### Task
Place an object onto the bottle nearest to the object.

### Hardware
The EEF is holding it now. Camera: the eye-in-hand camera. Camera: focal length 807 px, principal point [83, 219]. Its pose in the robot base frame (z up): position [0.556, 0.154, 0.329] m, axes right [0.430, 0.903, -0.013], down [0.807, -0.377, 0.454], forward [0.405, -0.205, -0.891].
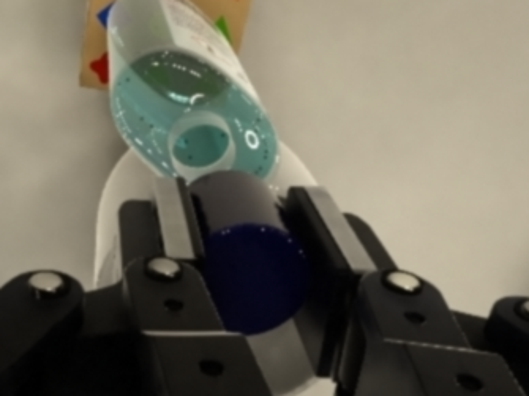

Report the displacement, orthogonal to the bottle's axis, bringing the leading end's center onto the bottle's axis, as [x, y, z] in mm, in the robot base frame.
[-6.0, 0.7, 0.0]

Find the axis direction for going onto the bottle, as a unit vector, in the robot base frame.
[0.00, 0.00, -1.00]

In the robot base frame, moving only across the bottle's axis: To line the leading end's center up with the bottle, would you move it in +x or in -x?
-x

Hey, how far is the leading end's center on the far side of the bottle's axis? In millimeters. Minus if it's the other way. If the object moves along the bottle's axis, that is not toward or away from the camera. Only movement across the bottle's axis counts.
+6.1

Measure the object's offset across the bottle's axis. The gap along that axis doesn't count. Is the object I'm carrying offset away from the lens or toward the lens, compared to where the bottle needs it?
It's offset away from the lens.

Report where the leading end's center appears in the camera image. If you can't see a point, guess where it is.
[224, 220]

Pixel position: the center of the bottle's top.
[199, 139]

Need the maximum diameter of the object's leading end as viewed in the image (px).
113

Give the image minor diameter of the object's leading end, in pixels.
98

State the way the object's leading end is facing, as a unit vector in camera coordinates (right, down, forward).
[0.00, -0.45, 0.89]

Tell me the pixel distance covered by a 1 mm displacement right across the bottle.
4.1

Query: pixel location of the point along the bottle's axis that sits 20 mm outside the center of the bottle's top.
[210, 172]

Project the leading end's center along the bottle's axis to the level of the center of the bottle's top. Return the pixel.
[206, 161]

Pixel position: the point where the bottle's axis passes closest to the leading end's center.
[217, 195]
